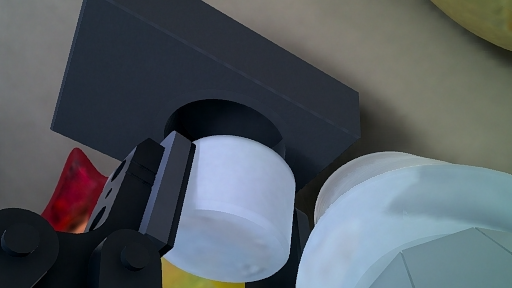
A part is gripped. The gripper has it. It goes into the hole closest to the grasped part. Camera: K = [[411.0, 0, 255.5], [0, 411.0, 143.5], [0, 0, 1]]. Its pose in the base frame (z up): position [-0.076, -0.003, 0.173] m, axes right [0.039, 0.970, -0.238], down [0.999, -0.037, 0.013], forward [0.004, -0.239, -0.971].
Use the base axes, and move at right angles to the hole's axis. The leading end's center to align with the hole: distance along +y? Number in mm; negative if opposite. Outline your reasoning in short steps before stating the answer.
Move right ≈ -5.4 mm, along [0.29, 0.92, -0.28]
Move to the far side ≈ -2.6 mm, along [0.66, -0.40, -0.64]
y: -5.4 × 0.92 + -2.6 × -0.4 = -3.9 mm
Answer: -3.9

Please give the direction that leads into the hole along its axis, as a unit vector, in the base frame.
[-0.69, 0.00, -0.72]

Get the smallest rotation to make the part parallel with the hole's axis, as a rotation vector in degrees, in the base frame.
[0, 0, 0]

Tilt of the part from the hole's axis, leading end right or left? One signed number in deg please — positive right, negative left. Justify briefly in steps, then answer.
Leading end at (234, 178)
20 mm back along its center line: (220, 234)
If it were straight, that would be at (220, 234)
The difference has a component of 0.2 px right
At about 3.7 px/mm, that's 0.2 / 3.7 = 0.1 mm
Its tail end leans asin(0.1 / 20) = 0° that way
Answer: 0

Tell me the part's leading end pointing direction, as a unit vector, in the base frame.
[-0.69, 0.00, -0.72]

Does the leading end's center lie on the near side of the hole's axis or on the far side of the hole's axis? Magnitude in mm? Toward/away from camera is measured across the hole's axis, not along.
2.6 mm to the far side

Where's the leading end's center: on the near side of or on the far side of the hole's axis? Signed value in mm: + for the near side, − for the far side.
-2.6

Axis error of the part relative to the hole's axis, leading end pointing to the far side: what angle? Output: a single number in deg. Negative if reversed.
0

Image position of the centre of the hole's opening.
(224, 147)

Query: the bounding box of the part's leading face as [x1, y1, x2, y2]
[173, 132, 295, 214]

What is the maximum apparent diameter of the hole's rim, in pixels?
124

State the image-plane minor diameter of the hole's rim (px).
84

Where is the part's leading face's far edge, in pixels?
(224, 212)

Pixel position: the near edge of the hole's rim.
(234, 101)

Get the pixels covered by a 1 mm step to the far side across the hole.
2.2

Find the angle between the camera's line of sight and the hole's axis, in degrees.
47

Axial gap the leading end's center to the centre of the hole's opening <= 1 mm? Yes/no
no

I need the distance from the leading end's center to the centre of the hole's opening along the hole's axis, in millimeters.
8.8

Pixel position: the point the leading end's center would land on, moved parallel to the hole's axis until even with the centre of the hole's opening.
(239, 157)

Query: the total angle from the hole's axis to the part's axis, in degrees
0
